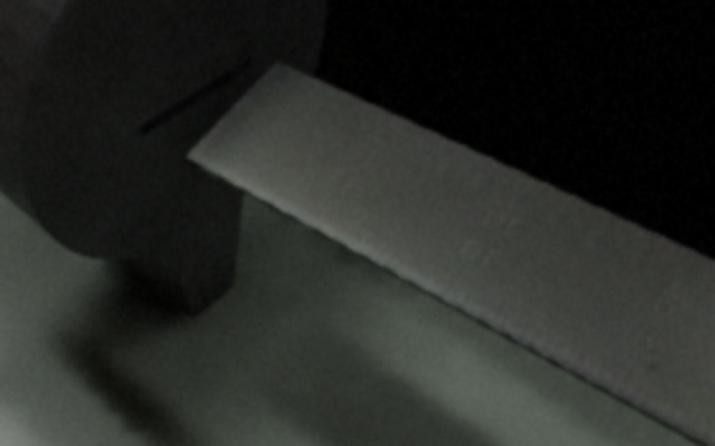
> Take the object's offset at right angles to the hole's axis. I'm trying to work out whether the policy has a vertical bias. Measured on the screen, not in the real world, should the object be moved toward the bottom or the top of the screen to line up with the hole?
Bottom
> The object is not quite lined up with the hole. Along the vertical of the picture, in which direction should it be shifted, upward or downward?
Downward
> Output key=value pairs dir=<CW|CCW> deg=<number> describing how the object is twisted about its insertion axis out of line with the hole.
dir=CCW deg=11
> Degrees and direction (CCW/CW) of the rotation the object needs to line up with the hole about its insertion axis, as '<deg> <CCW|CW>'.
11 CW
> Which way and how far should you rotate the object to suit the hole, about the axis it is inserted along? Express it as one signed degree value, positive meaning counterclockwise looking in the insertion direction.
-11°
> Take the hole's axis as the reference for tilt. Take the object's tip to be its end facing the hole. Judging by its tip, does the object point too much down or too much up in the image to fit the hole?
down
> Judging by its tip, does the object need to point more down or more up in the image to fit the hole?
up
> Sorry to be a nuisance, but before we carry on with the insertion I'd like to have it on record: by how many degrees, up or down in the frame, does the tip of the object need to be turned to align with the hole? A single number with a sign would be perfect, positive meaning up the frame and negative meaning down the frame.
+6°
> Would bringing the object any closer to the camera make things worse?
Yes
